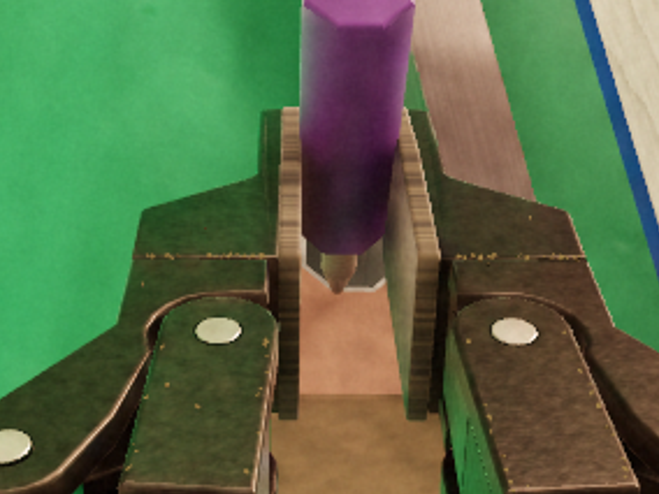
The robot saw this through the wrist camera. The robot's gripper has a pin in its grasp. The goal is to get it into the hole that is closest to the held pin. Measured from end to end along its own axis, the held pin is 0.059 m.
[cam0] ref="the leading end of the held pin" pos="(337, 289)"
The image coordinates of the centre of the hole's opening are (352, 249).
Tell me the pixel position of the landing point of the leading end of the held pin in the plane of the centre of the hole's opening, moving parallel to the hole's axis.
(336, 291)
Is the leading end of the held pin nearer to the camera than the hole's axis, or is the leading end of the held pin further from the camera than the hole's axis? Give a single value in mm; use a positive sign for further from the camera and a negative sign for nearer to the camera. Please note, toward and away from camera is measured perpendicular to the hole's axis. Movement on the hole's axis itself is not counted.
-7.1
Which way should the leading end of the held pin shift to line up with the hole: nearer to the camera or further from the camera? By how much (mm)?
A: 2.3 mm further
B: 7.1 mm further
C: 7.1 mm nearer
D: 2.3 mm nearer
B
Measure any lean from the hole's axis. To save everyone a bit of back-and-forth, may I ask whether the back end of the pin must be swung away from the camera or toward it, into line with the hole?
Away
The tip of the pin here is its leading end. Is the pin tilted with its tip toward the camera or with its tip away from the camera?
It's tilted 5.0° with its tip away from the camera.
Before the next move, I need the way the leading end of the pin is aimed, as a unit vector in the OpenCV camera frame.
[0.00, 0.54, 0.84]
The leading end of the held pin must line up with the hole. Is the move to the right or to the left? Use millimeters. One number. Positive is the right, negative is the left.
1.6
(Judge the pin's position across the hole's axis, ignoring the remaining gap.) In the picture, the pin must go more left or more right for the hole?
More right
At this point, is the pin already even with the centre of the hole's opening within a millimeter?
Yes
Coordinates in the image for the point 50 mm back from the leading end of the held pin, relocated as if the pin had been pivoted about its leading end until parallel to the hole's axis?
(355, 12)
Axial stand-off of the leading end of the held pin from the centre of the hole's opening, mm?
0.4 mm
